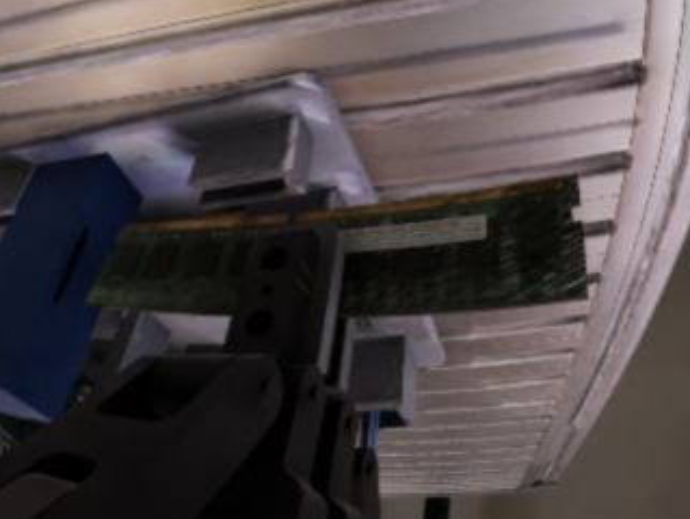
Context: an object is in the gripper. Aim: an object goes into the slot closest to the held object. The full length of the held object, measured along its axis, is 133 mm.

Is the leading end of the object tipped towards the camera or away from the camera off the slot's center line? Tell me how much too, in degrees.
Away, 7°
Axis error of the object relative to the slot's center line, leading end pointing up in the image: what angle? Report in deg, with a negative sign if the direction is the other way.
+3
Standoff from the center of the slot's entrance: 14 mm
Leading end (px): [105, 263]
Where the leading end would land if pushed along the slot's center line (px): [72, 265]
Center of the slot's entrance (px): [72, 264]
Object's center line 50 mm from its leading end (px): [242, 263]
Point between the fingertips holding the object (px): [306, 267]
